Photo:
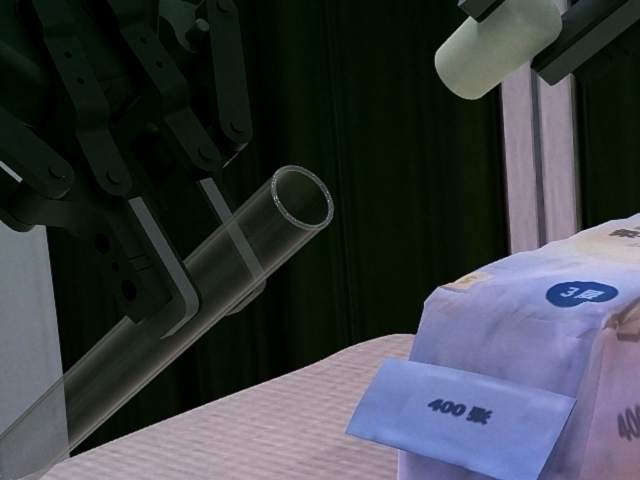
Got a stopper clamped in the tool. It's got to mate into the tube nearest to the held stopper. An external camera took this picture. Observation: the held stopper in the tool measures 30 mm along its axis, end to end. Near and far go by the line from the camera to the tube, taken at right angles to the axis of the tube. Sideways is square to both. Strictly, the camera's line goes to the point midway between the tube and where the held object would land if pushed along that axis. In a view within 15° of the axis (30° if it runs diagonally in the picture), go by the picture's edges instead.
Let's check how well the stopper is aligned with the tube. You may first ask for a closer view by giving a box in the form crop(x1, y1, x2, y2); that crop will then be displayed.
crop(230, 0, 590, 360)
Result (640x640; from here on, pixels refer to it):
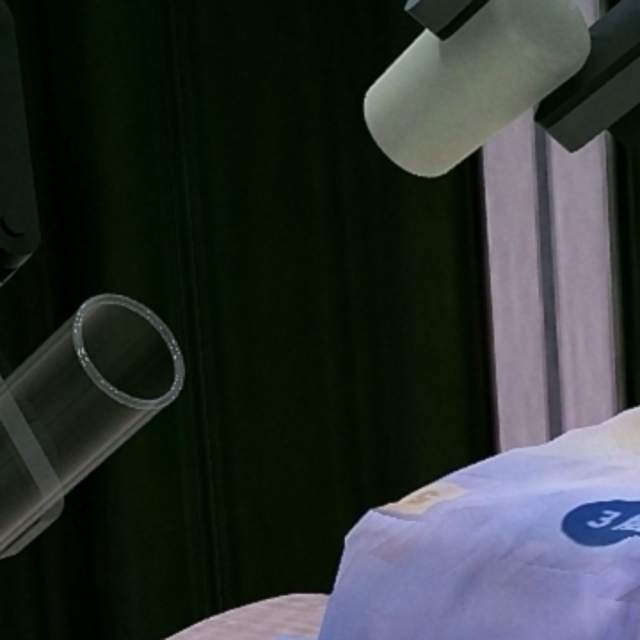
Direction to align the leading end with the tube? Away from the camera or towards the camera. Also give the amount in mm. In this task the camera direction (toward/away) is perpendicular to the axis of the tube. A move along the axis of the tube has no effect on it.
towards, 6.4 mm
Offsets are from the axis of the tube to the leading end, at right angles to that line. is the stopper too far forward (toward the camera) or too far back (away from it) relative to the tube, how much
too far back, 6.4 mm
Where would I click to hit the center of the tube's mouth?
(131, 349)
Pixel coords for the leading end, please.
(405, 132)
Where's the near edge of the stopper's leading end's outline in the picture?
(381, 154)
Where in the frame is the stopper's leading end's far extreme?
(428, 110)
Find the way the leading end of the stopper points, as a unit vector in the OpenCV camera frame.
[-0.57, 0.50, 0.66]
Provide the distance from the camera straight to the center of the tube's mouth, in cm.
50.0 cm
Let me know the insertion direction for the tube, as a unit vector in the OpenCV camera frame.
[-0.55, 0.49, 0.67]
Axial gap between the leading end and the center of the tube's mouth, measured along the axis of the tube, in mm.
61.2 mm
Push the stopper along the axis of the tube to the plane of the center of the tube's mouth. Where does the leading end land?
(168, 349)
